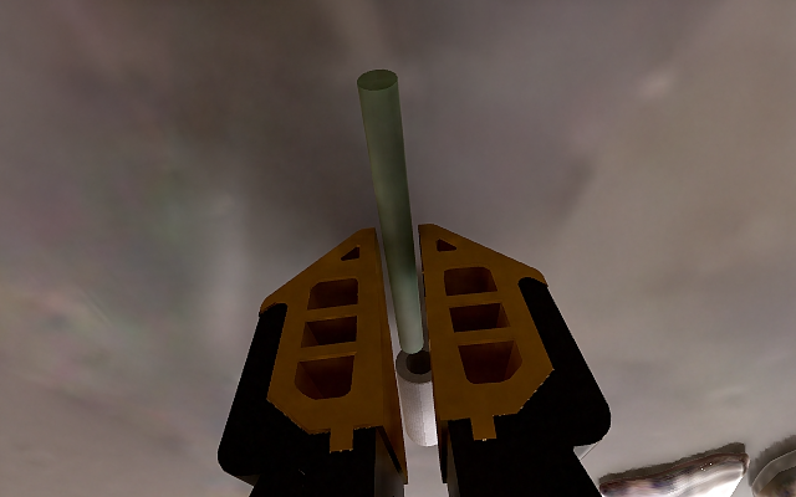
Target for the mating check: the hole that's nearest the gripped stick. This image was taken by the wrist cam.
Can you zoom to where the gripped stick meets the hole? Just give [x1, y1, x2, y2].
[330, 250, 490, 410]
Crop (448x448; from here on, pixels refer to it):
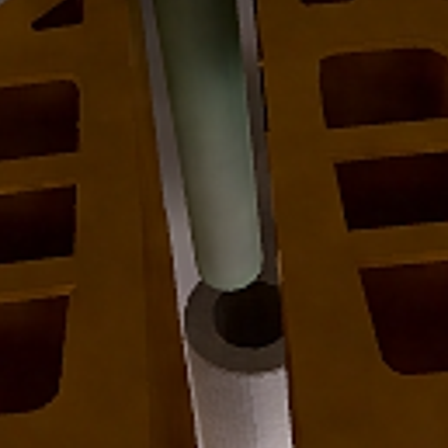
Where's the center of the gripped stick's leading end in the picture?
(229, 261)
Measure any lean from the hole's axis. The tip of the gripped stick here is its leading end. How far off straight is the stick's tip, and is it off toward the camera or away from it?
6°, away from the camera
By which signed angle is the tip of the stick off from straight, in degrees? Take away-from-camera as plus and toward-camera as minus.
+6°
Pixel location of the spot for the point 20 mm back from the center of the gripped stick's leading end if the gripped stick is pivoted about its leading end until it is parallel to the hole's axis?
(215, 149)
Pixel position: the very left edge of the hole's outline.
(211, 318)
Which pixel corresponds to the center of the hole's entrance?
(252, 314)
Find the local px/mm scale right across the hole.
7.9
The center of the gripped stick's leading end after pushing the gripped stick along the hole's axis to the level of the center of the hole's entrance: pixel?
(237, 327)
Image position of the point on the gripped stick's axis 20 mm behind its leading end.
(216, 164)
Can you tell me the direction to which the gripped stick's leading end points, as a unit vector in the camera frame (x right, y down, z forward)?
[0.09, 0.67, 0.74]
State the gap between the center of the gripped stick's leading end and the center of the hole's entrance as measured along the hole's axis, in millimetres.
13.5
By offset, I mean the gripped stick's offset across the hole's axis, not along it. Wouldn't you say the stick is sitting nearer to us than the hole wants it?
Yes
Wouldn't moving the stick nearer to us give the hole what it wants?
No
